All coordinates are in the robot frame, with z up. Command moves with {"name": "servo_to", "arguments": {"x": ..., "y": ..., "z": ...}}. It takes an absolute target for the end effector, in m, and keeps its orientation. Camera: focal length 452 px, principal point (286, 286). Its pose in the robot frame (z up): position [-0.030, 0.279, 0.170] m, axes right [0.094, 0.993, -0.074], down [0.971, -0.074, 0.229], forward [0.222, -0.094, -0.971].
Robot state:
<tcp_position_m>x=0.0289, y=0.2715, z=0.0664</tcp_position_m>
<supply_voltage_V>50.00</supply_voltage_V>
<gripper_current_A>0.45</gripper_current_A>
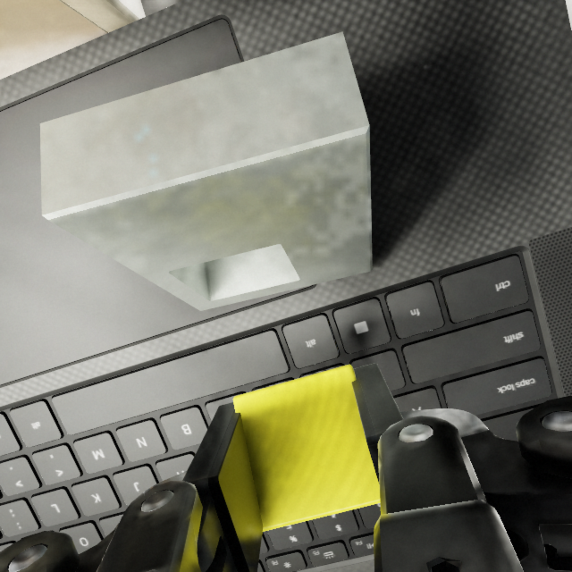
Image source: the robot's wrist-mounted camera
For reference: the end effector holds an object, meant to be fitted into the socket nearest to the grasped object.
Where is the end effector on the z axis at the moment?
0.0664

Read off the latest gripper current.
0.45 A

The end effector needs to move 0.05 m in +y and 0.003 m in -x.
{"name": "servo_to", "arguments": {"x": 0.0259, "y": 0.3215, "z": 0.0664}}
